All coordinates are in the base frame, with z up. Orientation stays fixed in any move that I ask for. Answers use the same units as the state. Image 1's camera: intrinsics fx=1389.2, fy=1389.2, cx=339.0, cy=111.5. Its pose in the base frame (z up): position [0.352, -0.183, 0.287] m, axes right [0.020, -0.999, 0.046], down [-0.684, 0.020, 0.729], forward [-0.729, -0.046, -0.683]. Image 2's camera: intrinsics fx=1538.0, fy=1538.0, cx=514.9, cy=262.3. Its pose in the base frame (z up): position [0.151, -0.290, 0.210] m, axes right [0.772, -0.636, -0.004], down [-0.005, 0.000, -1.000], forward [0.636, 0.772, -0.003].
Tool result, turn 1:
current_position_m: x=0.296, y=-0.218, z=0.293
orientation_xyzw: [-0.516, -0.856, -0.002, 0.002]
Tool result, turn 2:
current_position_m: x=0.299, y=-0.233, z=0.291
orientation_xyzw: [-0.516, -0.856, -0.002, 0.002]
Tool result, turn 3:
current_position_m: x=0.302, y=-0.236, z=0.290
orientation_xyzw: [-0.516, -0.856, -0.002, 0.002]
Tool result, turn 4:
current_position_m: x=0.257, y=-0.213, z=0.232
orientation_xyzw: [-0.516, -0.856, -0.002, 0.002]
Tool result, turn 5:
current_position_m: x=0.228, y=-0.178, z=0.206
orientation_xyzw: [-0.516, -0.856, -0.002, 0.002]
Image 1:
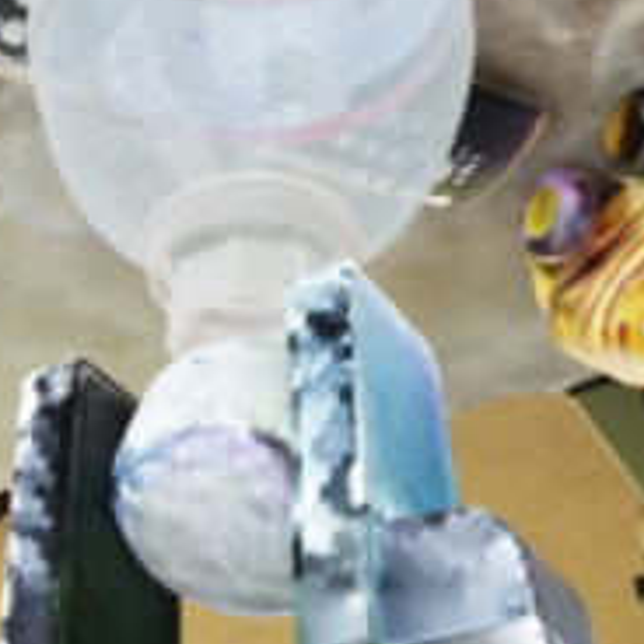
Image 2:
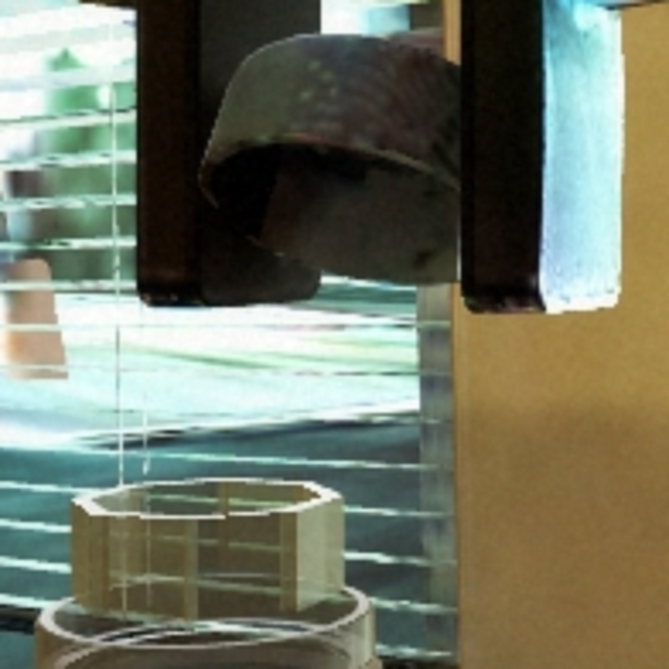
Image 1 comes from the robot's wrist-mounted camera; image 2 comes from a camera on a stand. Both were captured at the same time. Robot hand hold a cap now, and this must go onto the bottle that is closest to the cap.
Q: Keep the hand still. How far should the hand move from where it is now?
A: x=0.000, y=0.000, z=0.000

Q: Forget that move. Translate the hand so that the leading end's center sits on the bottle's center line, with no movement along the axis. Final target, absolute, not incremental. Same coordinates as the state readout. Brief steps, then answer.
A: Now at x=0.228, y=-0.178, z=0.206
Move by x=-0.013, y=0.001, z=0.000
x: 0.228 - 0.013 = 0.215
y: -0.178 + 0.001 = -0.177
z: 0.206 + 0.000 = 0.206
Answer: x=0.215, y=-0.177, z=0.206

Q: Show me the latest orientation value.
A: [-0.516, -0.856, -0.002, 0.002]

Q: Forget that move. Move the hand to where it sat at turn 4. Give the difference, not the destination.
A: x=0.029, y=-0.035, z=0.026
